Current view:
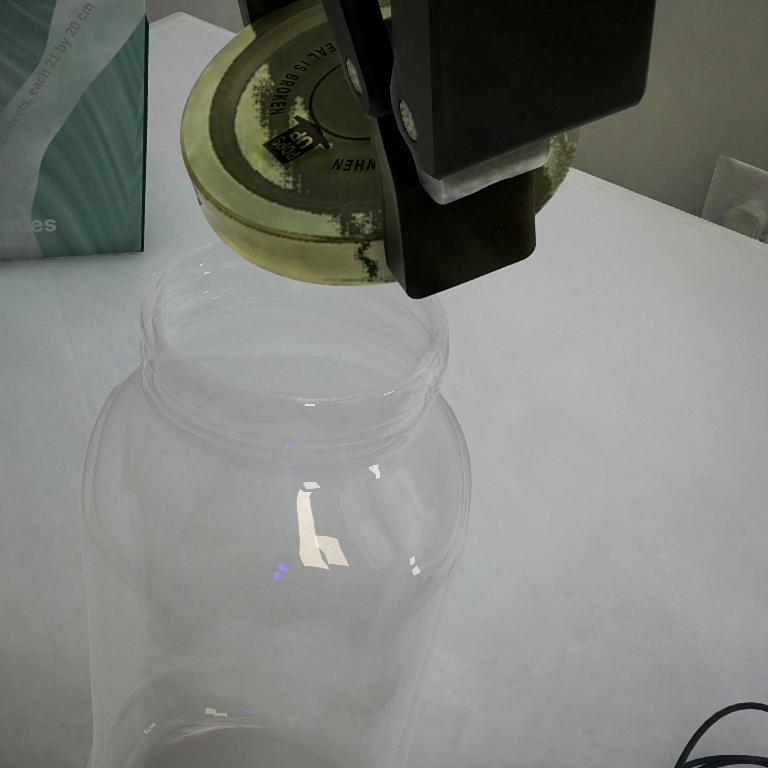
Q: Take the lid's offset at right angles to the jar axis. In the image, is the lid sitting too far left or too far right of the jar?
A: Right
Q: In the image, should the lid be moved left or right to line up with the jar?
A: Left
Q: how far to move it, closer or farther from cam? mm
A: farther, 17.1 mm
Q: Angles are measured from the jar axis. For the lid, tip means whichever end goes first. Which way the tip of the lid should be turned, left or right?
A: It should be turned to the left.
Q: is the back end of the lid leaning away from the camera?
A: no
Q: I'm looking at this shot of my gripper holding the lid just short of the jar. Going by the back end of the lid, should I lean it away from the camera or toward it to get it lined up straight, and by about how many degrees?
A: Away from the camera, 15°
